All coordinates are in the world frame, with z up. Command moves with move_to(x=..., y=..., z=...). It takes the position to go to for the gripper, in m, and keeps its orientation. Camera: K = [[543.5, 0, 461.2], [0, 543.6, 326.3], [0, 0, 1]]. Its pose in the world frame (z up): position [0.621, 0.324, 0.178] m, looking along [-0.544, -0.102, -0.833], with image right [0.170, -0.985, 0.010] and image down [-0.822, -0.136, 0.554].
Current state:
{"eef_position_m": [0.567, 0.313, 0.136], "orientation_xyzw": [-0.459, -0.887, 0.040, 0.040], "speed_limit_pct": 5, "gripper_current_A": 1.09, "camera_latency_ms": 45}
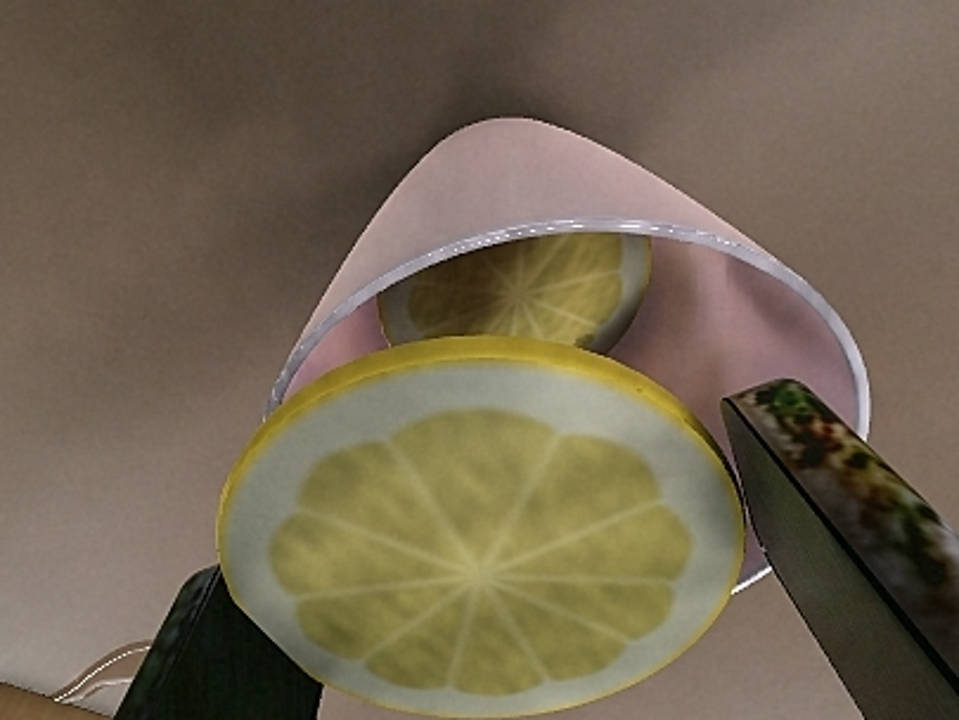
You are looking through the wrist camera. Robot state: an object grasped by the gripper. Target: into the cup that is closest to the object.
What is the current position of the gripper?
[0.567, 0.313, 0.136]

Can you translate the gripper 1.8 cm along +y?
move_to(x=0.567, y=0.331, z=0.136)

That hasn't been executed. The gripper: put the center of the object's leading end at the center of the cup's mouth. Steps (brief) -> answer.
Now at [0.567, 0.313, 0.136]
Move by [0.002, -0.010, -0.008]
x: 0.567 + 0.002 = 0.569
y: 0.313 - 0.010 = 0.303
z: 0.136 - 0.008 = 0.128
=> move_to(x=0.569, y=0.303, z=0.128)
